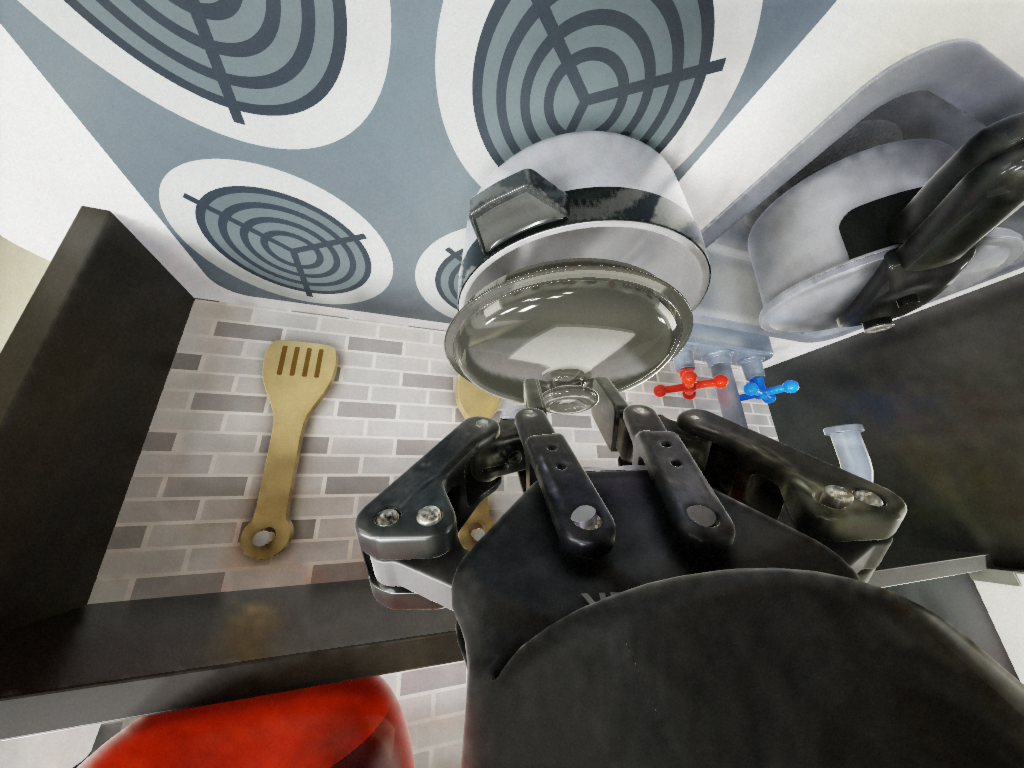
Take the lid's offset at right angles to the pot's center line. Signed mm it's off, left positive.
9.0 mm
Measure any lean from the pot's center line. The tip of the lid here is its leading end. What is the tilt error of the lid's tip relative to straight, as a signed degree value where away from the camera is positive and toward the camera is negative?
+5°
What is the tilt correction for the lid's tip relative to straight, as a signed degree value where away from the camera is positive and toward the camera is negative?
-5°
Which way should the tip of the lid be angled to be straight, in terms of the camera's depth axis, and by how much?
Toward the camera, 5°
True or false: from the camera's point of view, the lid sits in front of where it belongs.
False
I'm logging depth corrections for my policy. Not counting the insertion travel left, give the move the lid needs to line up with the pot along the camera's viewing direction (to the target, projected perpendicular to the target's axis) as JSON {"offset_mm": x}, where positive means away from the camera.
{"offset_mm": -4.6}
